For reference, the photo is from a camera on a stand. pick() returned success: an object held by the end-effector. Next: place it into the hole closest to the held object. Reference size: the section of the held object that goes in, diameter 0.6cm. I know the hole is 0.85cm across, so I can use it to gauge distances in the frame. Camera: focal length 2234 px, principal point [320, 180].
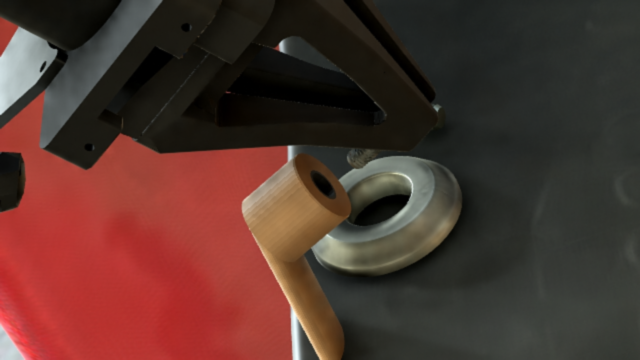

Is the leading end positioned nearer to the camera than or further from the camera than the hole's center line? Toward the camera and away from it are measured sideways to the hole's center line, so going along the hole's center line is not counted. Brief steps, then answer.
Leading end at [353, 162], hole at [323, 184]
Gap along the axis ≈ 8.3 mm
Pushed straight in, it lands at [332, 179]
Its miss has a component of 10.2 px further from the camera
Scale that way ≈ 1.33 px/mm
Offset = 10.2 / 1.33 = 7.7 mm
Answer: further
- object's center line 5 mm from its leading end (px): [365, 151]
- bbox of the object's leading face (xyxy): [345, 153, 360, 170]
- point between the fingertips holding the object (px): [423, 121]
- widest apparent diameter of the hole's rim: 30 px
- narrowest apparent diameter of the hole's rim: 11 px
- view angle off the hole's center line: 68°
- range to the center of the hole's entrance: 63.0 cm
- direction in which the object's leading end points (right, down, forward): [-0.67, 0.59, 0.46]
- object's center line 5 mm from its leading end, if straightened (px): [365, 151]
